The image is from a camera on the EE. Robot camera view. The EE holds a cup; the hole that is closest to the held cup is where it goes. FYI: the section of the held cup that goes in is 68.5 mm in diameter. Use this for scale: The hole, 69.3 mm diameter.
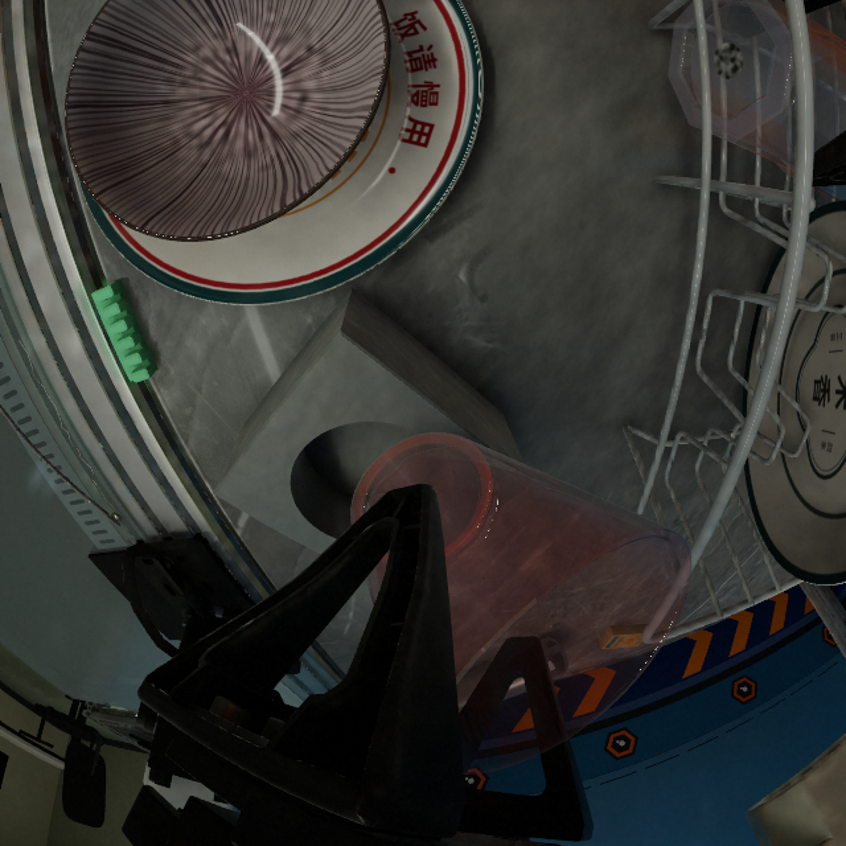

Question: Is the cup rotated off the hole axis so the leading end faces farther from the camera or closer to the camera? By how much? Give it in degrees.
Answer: 13 degrees farther

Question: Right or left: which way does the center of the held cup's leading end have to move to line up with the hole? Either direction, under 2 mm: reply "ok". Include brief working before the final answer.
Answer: Leading end at (424, 504), hole at (371, 491)
Gap along the axis ≈ 12.6 mm
Pushed straight in, it lands at (422, 483)
Its miss has a component of 50.6 px right
Scale that way ≈ 2.39 px/mm
Offset = 50.6 / 2.39 = 21.2 mm
So: Left

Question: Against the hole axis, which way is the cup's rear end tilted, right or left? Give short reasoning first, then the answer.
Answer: Leading end at (424, 504)
50 mm back along its center line: (489, 577)
If it were straight, that would be at (438, 611)
The difference has a component of 51.1 px right
At about 3.23 px/mm, that's 51.1 / 3.23 = 15.8 mm
Its rear end leans asin(15.8 / 50) = 18° that way, so its leading end points left
So: Right

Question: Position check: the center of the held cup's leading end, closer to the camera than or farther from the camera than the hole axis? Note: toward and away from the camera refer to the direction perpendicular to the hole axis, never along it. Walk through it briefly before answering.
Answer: Leading end at (424, 504), hole at (371, 491)
Gap along the axis ≈ 12.6 mm
Pushed straight in, it lands at (422, 483)
Its miss has a component of 5.4 px closer to the camera
Scale that way ≈ 1.79 px/mm
Offset = 5.4 / 1.79 = 3.0 mm
So: Closer
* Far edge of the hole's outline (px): (377, 545)
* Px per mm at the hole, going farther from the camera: 1.8
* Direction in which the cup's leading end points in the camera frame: [-0.39, -0.30, 0.87]
